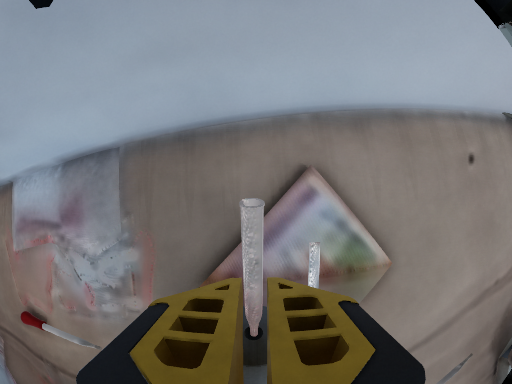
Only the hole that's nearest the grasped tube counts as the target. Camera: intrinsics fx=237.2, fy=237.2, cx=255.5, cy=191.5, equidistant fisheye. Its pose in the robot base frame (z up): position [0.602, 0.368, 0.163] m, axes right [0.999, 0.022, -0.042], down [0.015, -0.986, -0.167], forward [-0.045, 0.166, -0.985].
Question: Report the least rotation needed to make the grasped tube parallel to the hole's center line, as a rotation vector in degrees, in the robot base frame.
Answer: [0, 0, 0]
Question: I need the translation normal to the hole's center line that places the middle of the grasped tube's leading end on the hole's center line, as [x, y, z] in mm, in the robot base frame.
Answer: [-0.3, 1.1, -1.9]
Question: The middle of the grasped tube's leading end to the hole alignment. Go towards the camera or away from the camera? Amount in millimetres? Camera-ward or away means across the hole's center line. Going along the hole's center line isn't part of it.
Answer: away, 2 mm
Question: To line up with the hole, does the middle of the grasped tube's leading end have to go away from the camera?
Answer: yes
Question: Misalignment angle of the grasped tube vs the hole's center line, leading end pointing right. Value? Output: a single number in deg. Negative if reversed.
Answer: 0.1
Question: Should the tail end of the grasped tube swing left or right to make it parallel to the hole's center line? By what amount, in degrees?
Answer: right, 0.1°
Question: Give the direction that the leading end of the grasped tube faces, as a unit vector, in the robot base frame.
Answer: [0.00, -0.86, -0.50]
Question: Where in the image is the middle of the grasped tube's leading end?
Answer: [254, 333]
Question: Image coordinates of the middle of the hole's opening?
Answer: [253, 332]
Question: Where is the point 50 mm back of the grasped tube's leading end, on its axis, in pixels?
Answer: [252, 238]
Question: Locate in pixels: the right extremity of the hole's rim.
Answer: [263, 332]
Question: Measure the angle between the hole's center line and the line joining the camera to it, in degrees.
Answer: 35.0°
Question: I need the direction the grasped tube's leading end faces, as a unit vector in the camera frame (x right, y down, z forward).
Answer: [0.00, 0.94, 0.35]
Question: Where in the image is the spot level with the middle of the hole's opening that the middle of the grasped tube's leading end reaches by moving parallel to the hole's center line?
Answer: [254, 336]
